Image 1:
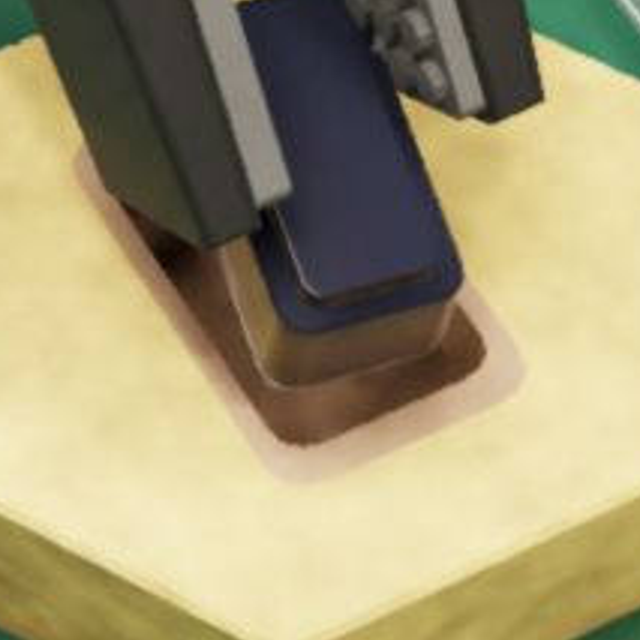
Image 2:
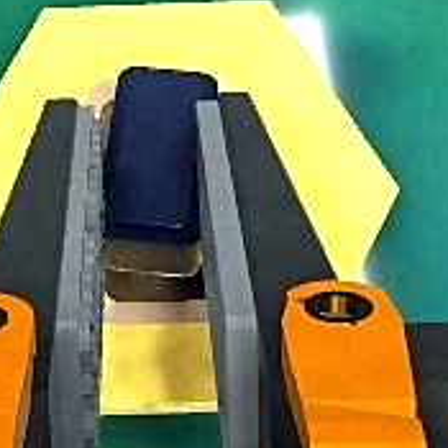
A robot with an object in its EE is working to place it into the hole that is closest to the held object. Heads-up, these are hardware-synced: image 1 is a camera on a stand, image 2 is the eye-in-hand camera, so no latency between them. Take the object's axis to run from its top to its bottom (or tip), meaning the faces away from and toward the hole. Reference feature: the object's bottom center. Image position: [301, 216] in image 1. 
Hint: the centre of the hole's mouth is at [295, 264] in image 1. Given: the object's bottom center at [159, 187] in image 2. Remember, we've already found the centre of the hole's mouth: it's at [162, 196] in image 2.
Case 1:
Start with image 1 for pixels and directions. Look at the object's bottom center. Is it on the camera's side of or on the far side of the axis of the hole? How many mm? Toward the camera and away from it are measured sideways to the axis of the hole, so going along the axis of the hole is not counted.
0.0 mm
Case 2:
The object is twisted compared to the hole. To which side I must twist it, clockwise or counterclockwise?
Counterclockwise
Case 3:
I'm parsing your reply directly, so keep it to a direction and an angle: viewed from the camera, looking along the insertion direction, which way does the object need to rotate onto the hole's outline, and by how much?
counterclockwise 9°
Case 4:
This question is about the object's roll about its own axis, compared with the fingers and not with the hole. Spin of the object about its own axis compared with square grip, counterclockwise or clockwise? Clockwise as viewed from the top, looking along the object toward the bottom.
Clockwise
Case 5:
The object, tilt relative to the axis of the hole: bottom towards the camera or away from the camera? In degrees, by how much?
Away, 13 degrees
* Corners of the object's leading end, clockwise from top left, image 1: [154, 84], [332, 39], [451, 350], [268, 401]
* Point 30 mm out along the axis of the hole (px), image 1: [299, 7]
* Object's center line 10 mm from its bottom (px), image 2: [158, 155]
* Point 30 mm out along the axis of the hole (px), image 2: [158, 150]
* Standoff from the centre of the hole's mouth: 5.9 mm
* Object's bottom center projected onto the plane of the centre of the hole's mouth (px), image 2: [160, 195]
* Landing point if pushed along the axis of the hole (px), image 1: [300, 263]
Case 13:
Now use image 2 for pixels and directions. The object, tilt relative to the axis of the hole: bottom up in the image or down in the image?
Down
